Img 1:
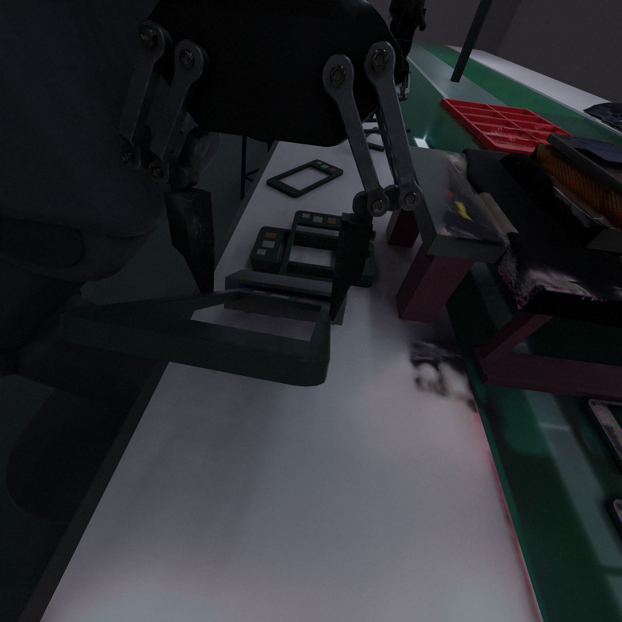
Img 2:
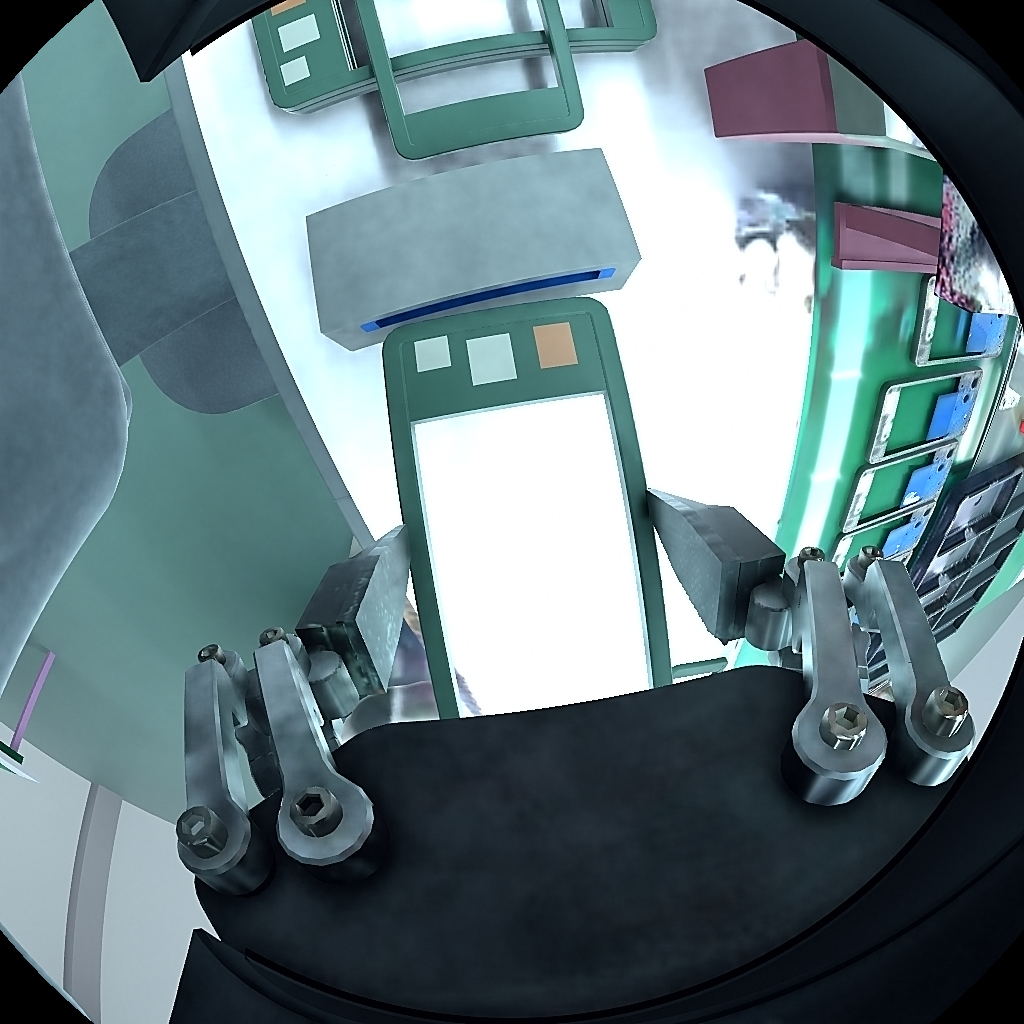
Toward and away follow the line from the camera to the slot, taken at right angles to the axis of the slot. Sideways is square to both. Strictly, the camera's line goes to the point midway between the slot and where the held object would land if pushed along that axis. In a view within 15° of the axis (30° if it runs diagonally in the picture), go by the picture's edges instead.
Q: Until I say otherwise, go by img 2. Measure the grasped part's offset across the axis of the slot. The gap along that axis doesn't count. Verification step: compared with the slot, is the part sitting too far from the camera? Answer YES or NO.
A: YES

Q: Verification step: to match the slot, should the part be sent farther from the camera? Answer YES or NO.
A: NO

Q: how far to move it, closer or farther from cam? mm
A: closer, 2.0 mm

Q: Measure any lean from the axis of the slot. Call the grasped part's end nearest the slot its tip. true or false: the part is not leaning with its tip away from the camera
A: false

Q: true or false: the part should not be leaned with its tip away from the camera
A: true

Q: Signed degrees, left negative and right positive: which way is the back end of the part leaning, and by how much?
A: -3.3°

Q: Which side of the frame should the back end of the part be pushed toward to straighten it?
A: Right
